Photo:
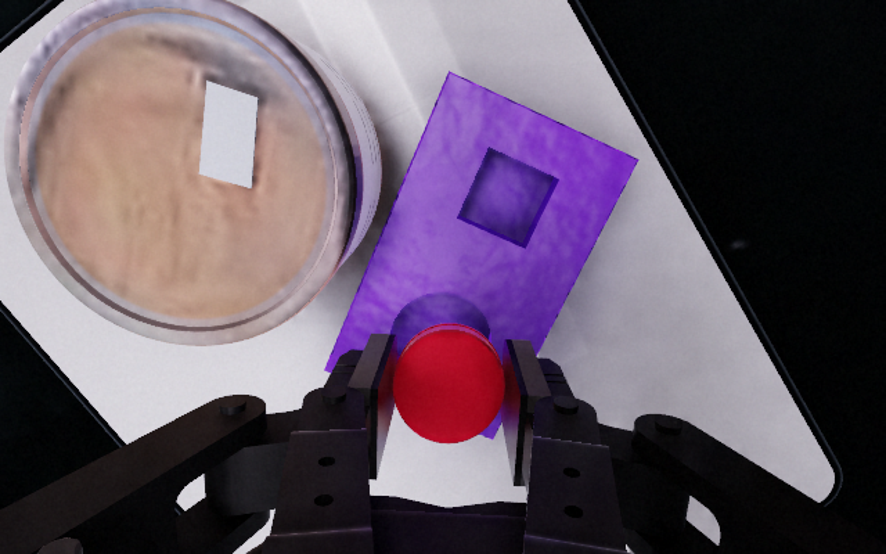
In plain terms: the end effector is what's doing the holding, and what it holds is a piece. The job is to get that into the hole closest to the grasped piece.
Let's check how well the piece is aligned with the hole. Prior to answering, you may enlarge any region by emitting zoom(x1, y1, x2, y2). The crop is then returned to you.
zoom(340, 230, 540, 430)
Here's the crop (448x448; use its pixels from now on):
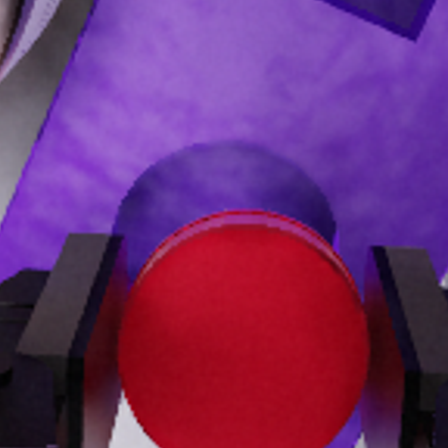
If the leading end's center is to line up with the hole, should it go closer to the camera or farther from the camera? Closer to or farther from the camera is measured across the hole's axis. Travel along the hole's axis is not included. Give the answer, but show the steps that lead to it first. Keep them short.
Leading end at [243, 330], hole at [224, 252]
Gap along the axis ≈ 22.4 mm
Pushed straight in, it lands at [246, 264]
Its miss has a component of 10.1 px farther from the camera
Scale that way ≈ 6.6 px/mm
Offset = 10.1 / 6.6 = 1.5 mm
Final answer: closer
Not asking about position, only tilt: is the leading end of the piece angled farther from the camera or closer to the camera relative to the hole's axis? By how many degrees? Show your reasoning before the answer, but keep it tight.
Leading end at [243, 330]
10 mm back along its center line: [242, 346]
If it were straight, that would be at [241, 366]
The difference has a component of 18.9 px closer to the camera
At about 7.83 px/mm, that's 18.9 / 7.83 = 2.4 mm
Its rear end leans asin(2.4 / 10) = 14° that way, so its leading end points farther from the camera
Final answer: 14° farther
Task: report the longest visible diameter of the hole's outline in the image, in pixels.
229
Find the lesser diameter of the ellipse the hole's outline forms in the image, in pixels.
218
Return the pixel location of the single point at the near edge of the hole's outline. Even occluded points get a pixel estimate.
[231, 139]
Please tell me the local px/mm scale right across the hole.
7.0
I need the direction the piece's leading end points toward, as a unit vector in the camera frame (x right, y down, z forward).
[0.02, -0.01, 1.00]
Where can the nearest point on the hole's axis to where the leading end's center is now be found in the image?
[218, 317]
